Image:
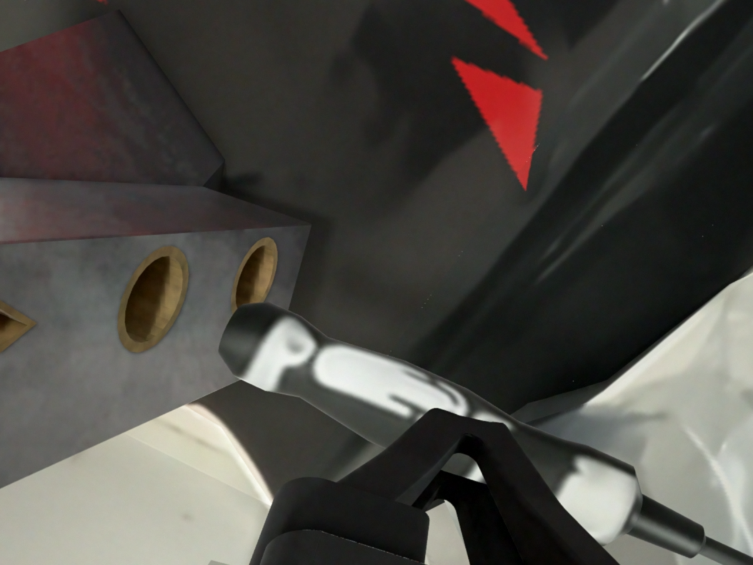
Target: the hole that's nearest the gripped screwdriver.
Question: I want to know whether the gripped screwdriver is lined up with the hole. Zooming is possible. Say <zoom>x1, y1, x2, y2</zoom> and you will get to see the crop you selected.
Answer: <zoom>50, 110, 440, 500</zoom>
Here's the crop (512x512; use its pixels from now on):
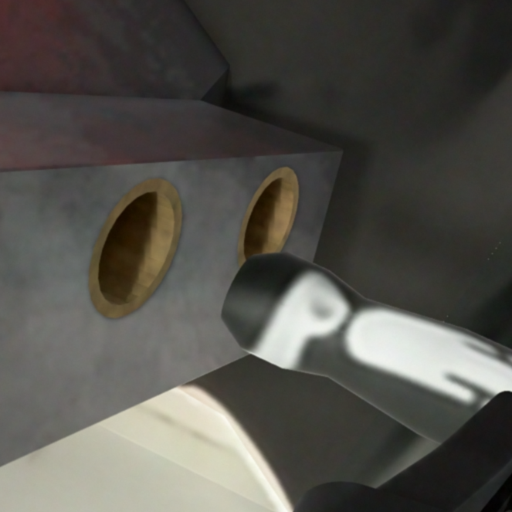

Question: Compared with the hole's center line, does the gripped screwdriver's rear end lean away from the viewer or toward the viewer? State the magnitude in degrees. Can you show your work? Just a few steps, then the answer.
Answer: If it were straight, the gripped screwdriver would be seen about 66° from end-on
It's seen about 76° from end-on
Its rear end leans 76 - 66 = 10° away from the viewer, so its leading end points toward the viewer
So: 10° away

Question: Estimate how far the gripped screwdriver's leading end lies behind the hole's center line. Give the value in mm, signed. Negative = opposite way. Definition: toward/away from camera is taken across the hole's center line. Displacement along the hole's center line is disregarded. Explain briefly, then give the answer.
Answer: Leading end at (239, 288), hole at (138, 248)
Gap along the axis ≈ 18.4 mm
Pushed straight in, it lands at (157, 255)
Its miss has a component of 20.8 px away from the viewer
Scale that way ≈ 2.71 px/mm
Offset = 20.8 / 2.71 = 7.7 mm
So: 7.7

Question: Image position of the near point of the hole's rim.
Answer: (107, 236)

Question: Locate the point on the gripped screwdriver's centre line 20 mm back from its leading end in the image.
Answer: (335, 332)

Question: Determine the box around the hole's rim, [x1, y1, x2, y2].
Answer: [98, 191, 174, 305]

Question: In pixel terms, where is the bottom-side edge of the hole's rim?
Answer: (113, 304)

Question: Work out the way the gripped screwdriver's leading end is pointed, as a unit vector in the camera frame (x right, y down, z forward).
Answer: [-0.91, -0.40, 0.11]

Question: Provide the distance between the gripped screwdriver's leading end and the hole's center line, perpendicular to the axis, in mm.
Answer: 7.7
